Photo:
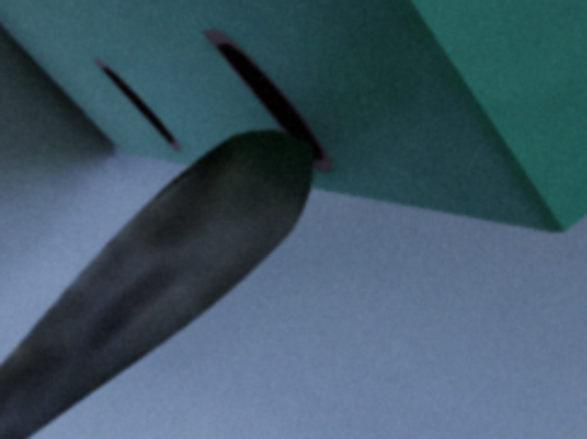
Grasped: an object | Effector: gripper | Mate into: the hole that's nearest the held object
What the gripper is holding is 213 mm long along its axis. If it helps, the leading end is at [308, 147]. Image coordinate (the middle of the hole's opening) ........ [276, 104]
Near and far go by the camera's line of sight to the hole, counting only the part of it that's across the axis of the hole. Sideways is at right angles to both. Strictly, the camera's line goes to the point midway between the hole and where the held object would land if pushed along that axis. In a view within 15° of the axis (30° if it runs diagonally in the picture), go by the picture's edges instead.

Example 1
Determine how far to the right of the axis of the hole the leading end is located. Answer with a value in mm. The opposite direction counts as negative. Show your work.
Leading end at [308, 147], hole at [276, 104]
Gap along the axis ≈ 2.1 mm
Pushed straight in, it lands at [320, 134]
Its miss has a component of 52.6 px right
Scale that way ≈ 6.59 px/mm
Offset = 52.6 / 6.59 = 8.0 mm
Answer: 8.0
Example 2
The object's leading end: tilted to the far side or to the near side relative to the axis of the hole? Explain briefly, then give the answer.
If it were straight, the object would be seen about 73° from end-on
It's seen about 67° from end-on
Its tail end leans 73 - 67 = 6° to the near side, so its leading end points to the far side
Answer: far side
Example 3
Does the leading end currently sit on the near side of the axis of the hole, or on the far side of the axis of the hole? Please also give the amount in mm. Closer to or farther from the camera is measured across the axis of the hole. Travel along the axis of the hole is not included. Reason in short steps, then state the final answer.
Leading end at [308, 147], hole at [276, 104]
Gap along the axis ≈ 2.1 mm
Pushed straight in, it lands at [320, 134]
Its miss has a component of 5.7 px to the near side
Scale that way ≈ 2.62 px/mm
Offset = 5.7 / 2.62 = 2.2 mm
Answer: near side, 2.2 mm
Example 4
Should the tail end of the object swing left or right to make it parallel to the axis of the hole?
right
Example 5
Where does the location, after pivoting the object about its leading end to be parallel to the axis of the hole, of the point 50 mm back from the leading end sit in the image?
[66, 387]
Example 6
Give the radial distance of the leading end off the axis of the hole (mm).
8.3 mm
